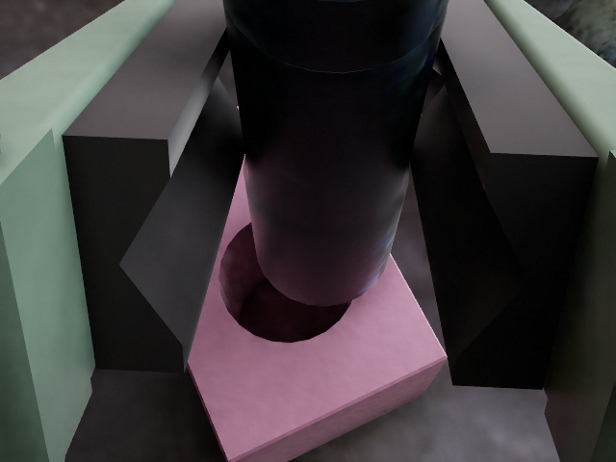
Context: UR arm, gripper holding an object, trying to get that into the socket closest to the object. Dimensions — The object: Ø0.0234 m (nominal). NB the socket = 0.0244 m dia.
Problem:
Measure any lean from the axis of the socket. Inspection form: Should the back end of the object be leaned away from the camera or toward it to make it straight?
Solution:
The back end should be leaned 2° toward the camera.

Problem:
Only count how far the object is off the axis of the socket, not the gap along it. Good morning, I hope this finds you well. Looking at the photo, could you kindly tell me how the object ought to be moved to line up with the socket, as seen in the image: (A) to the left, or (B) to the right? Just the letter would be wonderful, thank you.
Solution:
A

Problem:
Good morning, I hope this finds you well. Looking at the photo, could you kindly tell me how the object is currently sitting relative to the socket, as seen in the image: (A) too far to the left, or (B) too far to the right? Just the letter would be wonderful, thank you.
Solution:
B

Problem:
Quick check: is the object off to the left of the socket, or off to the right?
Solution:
It's off to the right.

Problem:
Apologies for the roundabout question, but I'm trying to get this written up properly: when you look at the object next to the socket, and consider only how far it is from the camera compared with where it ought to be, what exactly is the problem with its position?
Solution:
It's too far from the camera

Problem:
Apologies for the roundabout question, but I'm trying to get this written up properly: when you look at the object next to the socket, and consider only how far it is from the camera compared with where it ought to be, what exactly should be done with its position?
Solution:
Move it closer to the camera
